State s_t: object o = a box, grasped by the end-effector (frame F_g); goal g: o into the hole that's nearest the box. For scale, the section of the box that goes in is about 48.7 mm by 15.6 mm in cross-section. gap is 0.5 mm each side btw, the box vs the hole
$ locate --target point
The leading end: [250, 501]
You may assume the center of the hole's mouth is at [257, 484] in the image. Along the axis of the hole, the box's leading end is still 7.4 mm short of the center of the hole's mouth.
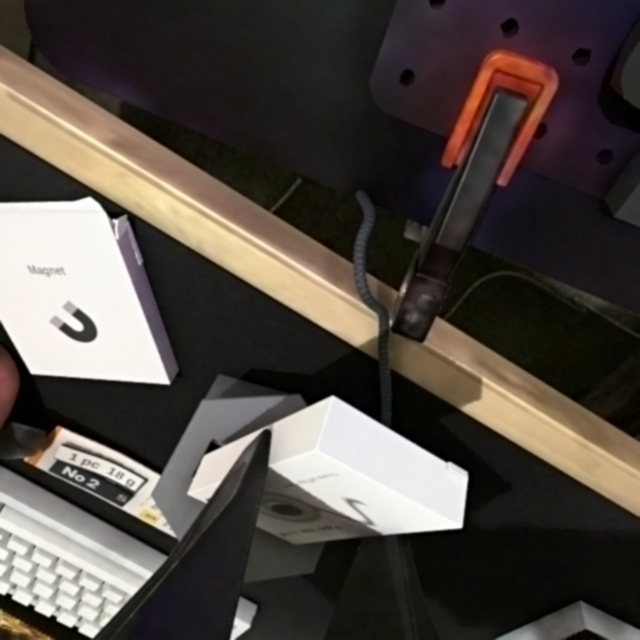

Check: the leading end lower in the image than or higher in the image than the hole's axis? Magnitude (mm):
6 mm lower
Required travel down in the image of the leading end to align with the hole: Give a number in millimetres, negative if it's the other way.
-6
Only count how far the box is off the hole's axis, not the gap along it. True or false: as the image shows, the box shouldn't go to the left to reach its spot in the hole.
True
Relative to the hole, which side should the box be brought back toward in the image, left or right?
Right
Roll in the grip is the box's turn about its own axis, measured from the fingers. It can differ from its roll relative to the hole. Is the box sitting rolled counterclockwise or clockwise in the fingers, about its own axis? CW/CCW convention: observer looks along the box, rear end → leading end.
Counterclockwise
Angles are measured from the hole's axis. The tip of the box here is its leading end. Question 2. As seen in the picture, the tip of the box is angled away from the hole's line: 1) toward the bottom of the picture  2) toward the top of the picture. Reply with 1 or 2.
1
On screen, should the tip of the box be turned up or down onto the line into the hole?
up
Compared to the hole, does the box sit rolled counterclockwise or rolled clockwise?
Counterclockwise
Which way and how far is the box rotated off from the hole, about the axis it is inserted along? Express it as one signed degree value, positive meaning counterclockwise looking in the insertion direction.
+2°
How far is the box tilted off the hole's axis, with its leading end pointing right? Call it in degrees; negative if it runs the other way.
-19
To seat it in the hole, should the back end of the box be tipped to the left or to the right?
left
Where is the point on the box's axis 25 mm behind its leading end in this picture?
[282, 492]
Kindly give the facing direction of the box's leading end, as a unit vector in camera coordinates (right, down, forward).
[-0.55, 0.38, 0.75]
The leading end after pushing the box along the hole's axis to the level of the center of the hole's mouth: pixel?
[247, 500]
